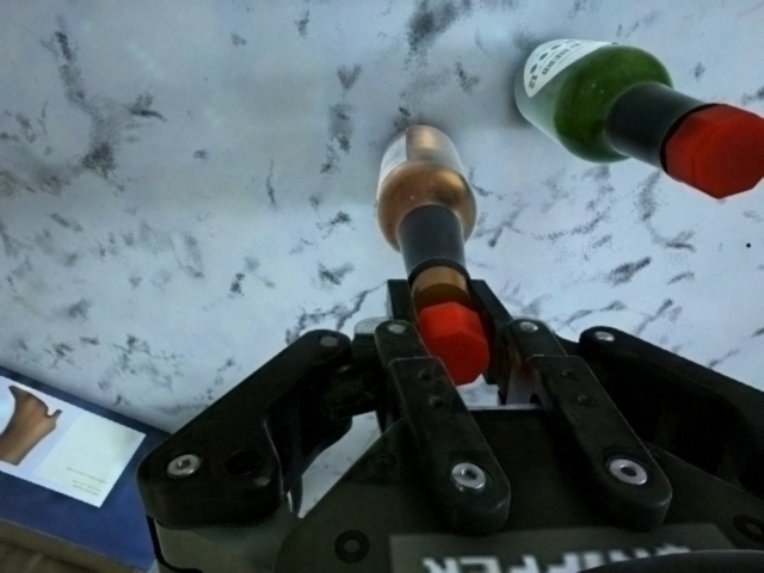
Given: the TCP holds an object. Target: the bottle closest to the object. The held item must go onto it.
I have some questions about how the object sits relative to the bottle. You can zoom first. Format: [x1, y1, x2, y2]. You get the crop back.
[350, 260, 490, 400]
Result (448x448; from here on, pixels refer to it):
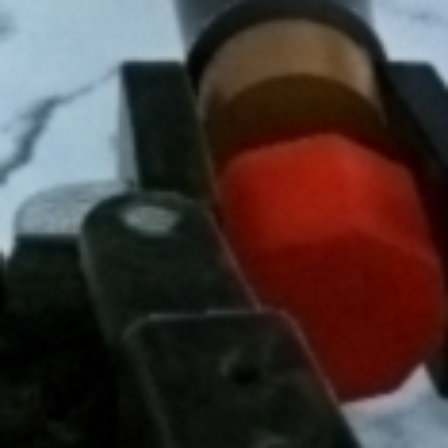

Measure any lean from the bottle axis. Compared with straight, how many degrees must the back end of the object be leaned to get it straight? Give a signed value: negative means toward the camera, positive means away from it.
-3.3°

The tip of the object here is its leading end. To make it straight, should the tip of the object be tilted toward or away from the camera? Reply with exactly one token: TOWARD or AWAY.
AWAY

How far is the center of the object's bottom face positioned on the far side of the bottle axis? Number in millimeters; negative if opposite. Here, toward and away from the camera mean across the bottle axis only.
2.3

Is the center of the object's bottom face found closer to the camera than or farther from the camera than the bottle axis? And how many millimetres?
2.3 mm farther
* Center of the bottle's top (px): (296, 154)
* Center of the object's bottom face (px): (303, 230)
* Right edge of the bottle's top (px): (391, 142)
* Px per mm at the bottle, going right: 9.3
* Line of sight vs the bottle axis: 33.4 degrees
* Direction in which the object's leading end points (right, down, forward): [-0.07, -0.54, 0.84]
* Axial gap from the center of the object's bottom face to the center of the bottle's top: 10.9 mm
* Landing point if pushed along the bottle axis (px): (295, 171)
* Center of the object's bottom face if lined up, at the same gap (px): (304, 212)
